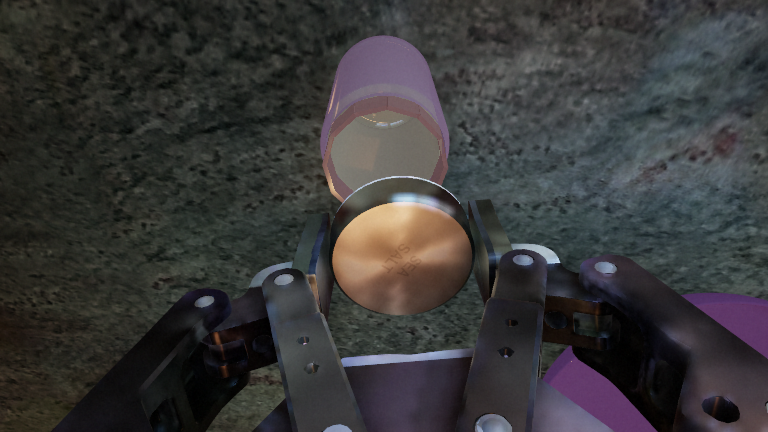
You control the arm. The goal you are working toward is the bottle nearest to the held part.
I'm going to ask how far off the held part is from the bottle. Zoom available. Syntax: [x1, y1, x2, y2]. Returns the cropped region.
[210, 70, 570, 430]
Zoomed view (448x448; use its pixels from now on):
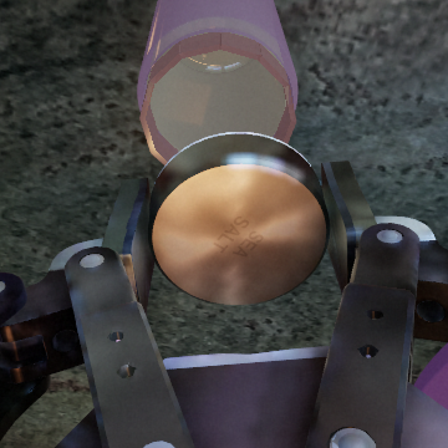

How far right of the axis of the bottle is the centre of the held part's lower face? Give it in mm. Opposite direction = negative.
+3.5

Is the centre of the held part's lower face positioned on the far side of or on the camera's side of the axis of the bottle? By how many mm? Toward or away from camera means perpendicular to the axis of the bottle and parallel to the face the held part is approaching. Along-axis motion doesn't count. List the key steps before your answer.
Leading end at (236, 207), bottle at (218, 119)
Gap along the axis ≈ 3.7 mm
Pushed straight on, it lands at (236, 200)
Its miss has a component of 81.2 px away from the camera
Scale that way ≈ 3.45 px/mm
Offset = 81.2 / 3.45 = 23.5 mm
So: far side, 23.5 mm
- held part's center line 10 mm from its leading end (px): (238, 229)
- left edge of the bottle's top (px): (140, 123)
